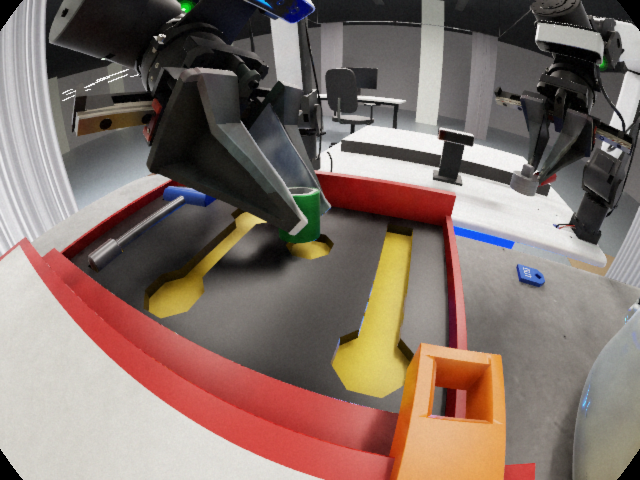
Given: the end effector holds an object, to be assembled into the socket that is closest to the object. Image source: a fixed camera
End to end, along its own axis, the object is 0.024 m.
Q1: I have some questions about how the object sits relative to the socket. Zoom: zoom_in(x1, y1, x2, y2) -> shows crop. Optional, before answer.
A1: zoom_in(260, 180, 380, 300)
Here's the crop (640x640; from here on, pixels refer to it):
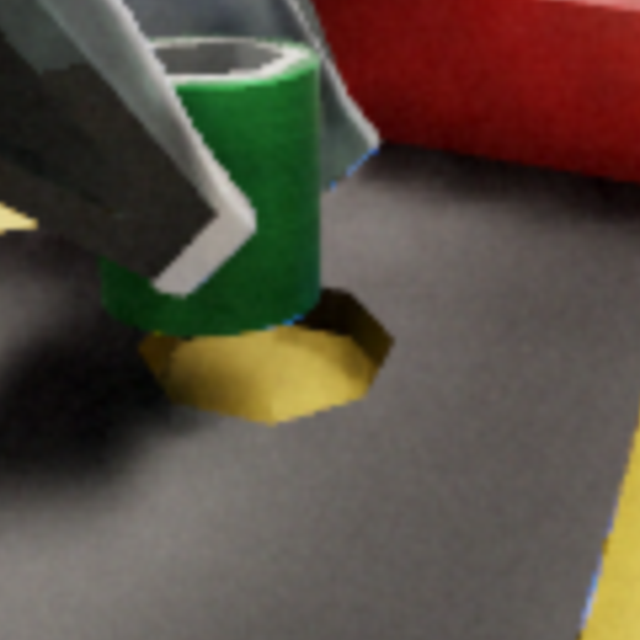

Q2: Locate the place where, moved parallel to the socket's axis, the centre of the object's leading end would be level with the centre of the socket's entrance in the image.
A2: (213,341)

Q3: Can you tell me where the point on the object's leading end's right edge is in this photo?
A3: (321,291)

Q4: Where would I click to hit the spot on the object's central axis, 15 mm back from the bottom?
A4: (206,149)

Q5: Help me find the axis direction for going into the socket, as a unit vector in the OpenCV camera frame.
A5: [0.00, 0.83, 0.56]

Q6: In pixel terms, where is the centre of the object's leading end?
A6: (210,294)

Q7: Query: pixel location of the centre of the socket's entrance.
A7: (266,344)

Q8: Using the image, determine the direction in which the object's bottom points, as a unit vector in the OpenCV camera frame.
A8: [0.00, 0.92, 0.40]

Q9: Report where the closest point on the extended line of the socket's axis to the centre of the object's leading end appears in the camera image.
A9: (265,297)

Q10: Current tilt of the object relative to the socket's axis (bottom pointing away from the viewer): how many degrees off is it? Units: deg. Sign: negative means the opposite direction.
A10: -11

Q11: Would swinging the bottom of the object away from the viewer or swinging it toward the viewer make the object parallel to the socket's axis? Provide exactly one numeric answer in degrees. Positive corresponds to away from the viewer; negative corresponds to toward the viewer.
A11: +11

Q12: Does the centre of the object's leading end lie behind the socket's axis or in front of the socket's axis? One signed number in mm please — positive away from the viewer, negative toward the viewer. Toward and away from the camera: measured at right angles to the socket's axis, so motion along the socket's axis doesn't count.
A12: +1

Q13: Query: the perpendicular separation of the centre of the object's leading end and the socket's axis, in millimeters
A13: 5
